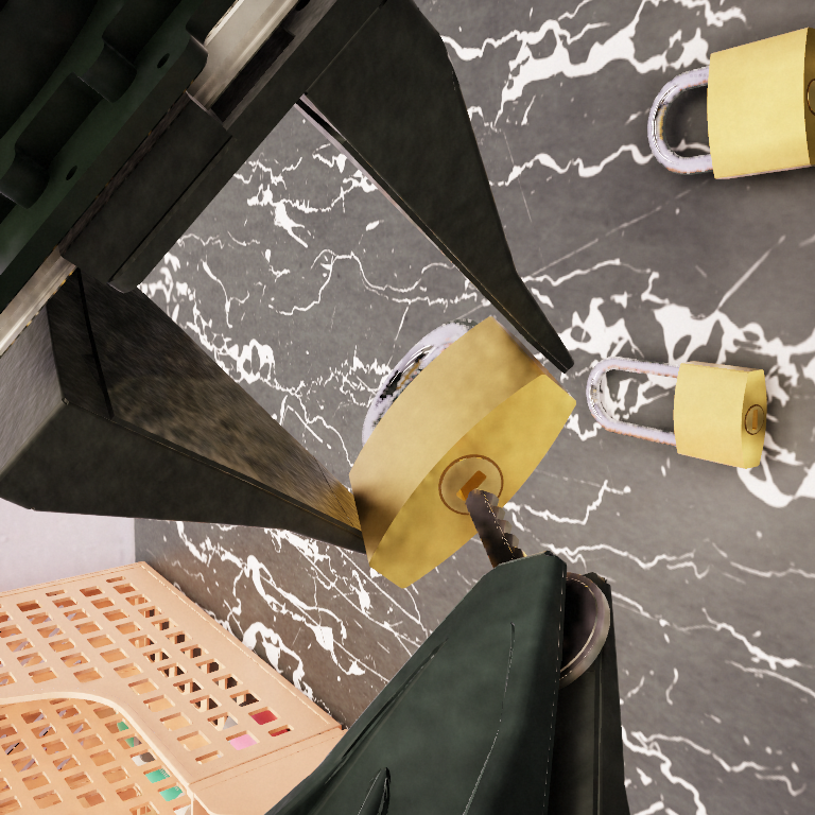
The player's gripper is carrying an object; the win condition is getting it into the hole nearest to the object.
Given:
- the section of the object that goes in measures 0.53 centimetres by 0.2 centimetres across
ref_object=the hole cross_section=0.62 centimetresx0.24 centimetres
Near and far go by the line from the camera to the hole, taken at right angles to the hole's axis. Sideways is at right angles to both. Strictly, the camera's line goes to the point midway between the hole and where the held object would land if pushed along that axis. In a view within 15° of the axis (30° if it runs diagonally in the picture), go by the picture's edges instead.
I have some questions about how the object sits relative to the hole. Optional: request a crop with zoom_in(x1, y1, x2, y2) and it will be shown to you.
zoom_in(340, 400, 540, 600)
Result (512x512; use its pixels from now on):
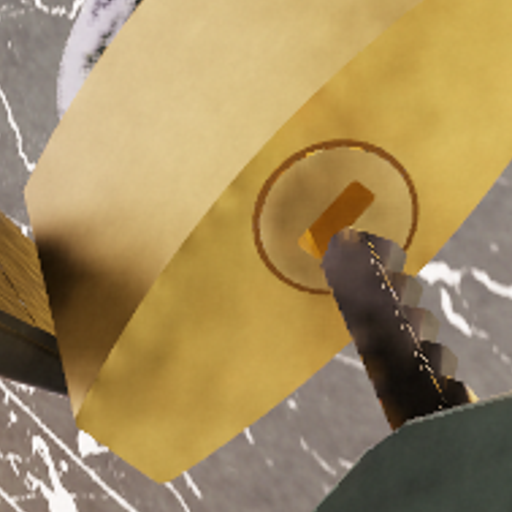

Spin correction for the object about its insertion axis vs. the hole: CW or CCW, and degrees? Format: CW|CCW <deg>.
CCW 10

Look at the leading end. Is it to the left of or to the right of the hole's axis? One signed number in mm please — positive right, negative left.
-0.3

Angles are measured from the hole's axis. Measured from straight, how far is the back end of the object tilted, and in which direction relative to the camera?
11°, away from the camera

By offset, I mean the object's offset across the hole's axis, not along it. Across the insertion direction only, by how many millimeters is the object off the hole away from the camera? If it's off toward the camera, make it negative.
-4.3 mm

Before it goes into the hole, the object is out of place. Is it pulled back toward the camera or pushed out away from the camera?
Pulled back
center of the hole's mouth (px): (336, 219)
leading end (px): (343, 240)
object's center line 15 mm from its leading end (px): (412, 386)
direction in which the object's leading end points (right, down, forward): [-0.22, -0.51, 0.84]
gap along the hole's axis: 10.8 mm
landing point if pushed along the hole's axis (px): (307, 172)
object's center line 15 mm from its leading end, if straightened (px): (400, 349)
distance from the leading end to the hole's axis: 4.3 mm
